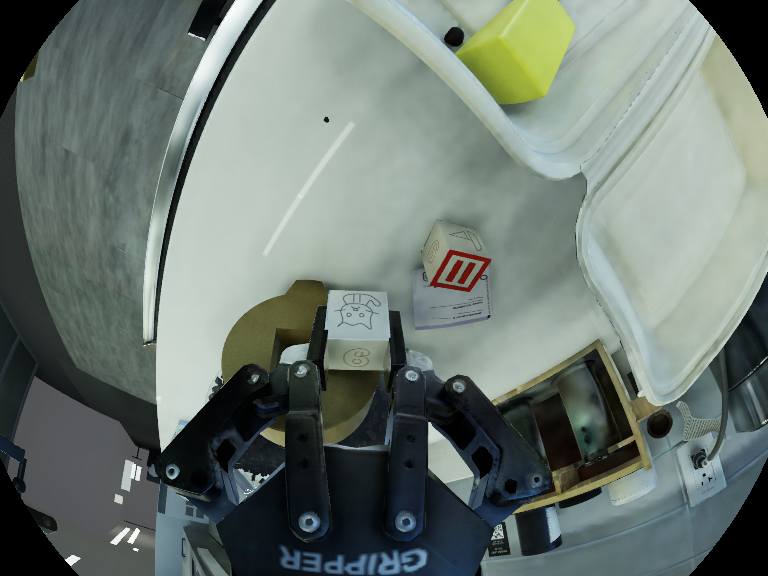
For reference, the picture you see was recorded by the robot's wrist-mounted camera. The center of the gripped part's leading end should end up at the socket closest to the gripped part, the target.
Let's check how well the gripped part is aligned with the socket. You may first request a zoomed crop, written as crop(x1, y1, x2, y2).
crop(220, 190, 530, 500)
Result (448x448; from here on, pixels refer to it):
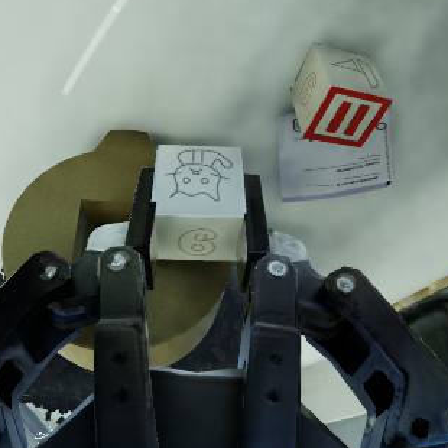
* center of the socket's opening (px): (116, 235)
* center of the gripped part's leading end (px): (196, 226)
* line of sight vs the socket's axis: 31.4°
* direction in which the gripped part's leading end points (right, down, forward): [-0.10, 0.69, 0.72]
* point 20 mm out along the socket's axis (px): (112, 207)
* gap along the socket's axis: 1.2 cm
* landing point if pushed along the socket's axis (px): (193, 242)
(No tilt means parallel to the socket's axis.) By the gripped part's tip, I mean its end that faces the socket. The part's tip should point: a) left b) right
a
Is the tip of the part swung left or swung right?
It's swung right.
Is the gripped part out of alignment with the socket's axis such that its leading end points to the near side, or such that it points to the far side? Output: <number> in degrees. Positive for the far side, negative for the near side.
+0.4
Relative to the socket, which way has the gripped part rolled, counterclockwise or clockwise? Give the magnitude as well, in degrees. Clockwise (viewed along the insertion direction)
2.0° clockwise
